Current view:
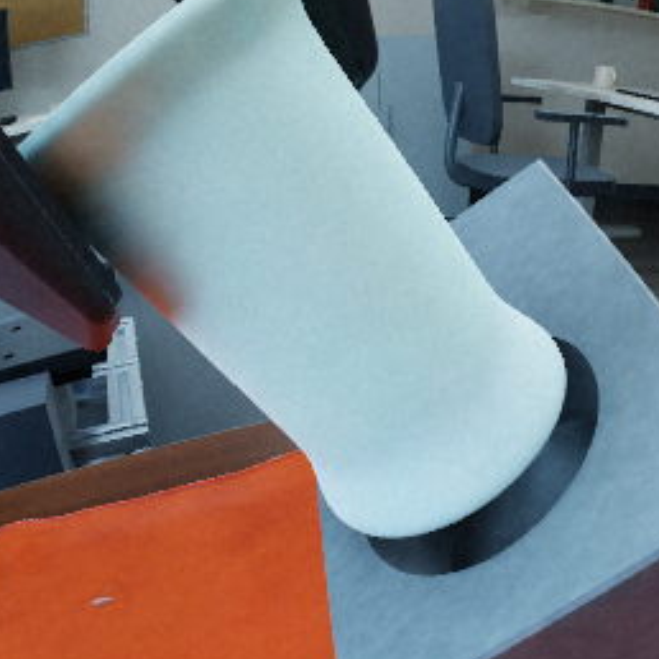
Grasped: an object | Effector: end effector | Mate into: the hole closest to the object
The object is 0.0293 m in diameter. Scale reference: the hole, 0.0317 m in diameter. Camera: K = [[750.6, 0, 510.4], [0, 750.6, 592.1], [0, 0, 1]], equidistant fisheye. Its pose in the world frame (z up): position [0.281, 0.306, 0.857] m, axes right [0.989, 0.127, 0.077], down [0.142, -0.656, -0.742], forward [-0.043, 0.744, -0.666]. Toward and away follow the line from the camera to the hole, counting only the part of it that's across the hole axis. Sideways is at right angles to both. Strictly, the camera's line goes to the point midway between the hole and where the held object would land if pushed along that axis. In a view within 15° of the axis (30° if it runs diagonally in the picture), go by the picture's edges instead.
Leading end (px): (441,423)
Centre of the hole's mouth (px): (470,445)
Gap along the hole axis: 5 mm
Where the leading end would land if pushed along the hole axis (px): (466,446)
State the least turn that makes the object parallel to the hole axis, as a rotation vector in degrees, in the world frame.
[2, -6, -1]
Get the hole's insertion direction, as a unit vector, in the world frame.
[0.56, 0.35, -0.75]
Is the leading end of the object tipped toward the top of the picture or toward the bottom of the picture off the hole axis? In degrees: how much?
Down, 6°
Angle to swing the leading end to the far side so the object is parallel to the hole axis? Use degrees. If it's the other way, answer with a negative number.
-2
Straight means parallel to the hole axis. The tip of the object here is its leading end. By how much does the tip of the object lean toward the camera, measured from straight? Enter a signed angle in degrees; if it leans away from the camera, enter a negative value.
-2°
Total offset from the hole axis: 1 mm
